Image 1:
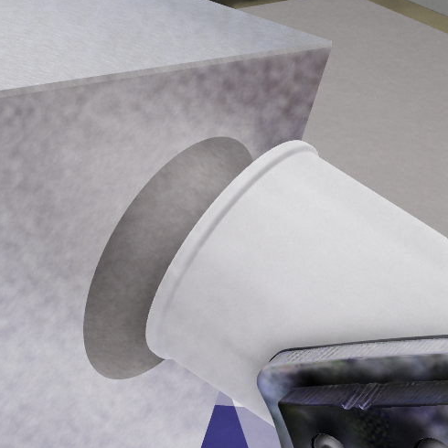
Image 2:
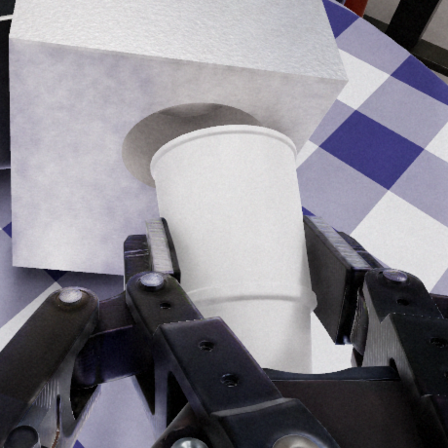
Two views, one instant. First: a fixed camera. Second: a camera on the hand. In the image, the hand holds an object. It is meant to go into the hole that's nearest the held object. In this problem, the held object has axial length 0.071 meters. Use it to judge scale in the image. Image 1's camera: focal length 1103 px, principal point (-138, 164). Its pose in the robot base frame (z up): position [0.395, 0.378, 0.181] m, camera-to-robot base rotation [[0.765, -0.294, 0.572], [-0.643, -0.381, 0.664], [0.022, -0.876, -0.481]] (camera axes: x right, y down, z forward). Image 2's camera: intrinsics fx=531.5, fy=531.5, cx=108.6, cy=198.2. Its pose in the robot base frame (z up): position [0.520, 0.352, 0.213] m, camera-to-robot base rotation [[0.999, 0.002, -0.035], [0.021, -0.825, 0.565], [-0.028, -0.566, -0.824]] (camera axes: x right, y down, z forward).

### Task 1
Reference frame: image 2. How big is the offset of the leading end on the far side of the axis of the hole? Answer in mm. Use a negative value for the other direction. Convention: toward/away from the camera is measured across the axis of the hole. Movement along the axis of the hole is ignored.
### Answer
-0.3
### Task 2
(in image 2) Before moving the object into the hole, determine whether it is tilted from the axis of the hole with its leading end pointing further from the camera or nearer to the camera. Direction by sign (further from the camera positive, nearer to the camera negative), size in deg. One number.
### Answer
-10
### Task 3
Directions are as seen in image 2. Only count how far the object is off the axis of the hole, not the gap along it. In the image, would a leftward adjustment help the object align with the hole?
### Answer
Yes
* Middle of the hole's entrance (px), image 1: (174, 260)
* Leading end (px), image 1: (229, 248)
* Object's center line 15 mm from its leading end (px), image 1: (304, 298)
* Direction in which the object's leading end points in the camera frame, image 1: [-0.66, -0.51, 0.55]
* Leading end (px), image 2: (221, 161)
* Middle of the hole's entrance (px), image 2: (194, 152)
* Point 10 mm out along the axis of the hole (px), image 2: (196, 177)
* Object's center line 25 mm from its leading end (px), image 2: (230, 233)
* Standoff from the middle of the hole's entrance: 5.2 mm
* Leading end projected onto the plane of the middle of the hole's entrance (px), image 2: (220, 149)
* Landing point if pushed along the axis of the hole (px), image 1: (204, 236)
